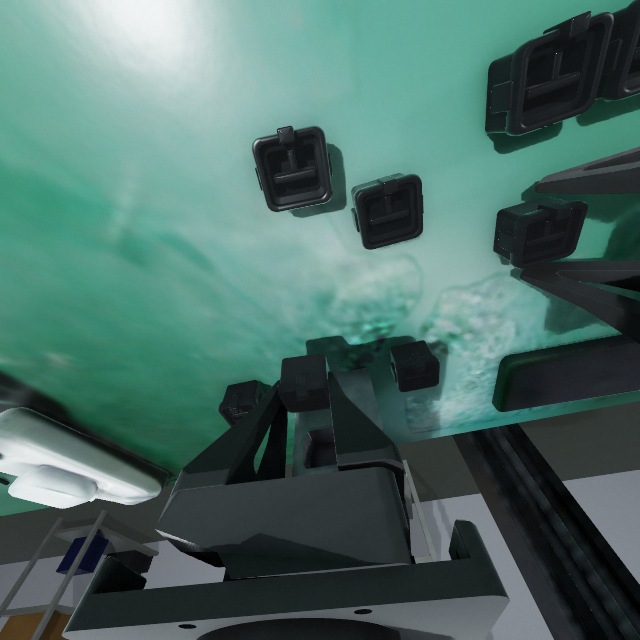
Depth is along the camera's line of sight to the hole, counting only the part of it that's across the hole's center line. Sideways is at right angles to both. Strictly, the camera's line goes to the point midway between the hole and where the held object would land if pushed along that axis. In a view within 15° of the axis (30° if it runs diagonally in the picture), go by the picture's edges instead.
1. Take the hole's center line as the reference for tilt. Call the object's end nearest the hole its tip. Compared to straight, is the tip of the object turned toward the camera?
No

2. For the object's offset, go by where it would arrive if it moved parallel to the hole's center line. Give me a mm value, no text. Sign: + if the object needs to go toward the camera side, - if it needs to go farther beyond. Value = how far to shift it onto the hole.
21.1

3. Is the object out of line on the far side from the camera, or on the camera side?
On the far side from the camera, 21.1 mm.

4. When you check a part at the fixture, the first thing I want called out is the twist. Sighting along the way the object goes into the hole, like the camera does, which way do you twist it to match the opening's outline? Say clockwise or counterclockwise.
counterclockwise
